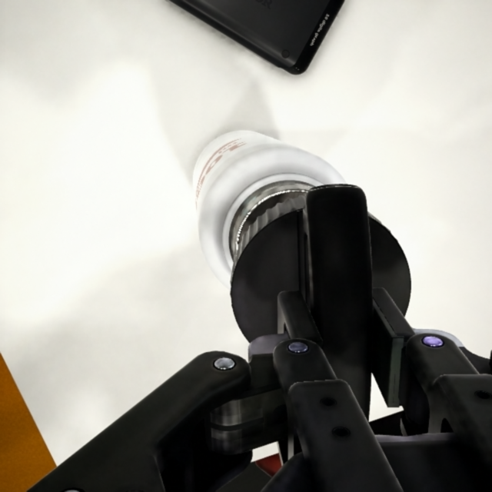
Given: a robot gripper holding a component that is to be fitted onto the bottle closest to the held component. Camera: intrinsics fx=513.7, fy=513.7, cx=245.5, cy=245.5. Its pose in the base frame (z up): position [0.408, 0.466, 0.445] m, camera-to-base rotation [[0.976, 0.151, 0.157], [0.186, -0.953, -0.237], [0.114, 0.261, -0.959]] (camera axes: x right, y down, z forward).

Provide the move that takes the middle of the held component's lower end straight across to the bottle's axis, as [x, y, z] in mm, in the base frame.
[-0.8, 1.1, 0.0]
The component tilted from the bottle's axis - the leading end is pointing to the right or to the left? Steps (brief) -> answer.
Leading end at (313, 273)
50 mm back along its center line: (334, 327)
If it were straight, that would be at (349, 321)
The difference has a component of 15.1 px to the left
At about 2.99 px/mm, that's 15.1 / 2.99 = 5.1 mm
Its rear end leans asin(5.1 / 50) = 6° that way, so its leading end points to the right
Answer: Right
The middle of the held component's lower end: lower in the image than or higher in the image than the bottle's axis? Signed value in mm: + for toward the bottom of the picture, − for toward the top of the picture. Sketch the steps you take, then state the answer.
Leading end at (313, 273), bottle at (293, 246)
Gap along the axis ≈ 38.2 mm
Pushed straight on, it lands at (294, 248)
Its miss has a component of 2.4 px toward the bottom of the picture
Scale that way ≈ 1.97 px/mm
Offset = 2.4 / 1.97 = 1.2 mm
Answer: +1.2
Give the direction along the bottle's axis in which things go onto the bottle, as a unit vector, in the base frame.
[0.00, 0.00, -1.00]
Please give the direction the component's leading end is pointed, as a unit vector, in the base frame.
[0.09, 0.06, -0.99]
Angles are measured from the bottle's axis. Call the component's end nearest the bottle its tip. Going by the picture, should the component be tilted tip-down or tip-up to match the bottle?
tip-down
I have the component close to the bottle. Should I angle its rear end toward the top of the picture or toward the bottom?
Top
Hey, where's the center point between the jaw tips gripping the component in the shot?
(330, 316)
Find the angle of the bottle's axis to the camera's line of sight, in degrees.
19 degrees
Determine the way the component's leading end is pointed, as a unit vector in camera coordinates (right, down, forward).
[-0.01, -0.31, 0.95]
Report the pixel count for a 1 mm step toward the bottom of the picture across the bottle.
2.0
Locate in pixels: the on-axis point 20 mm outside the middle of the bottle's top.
(302, 258)
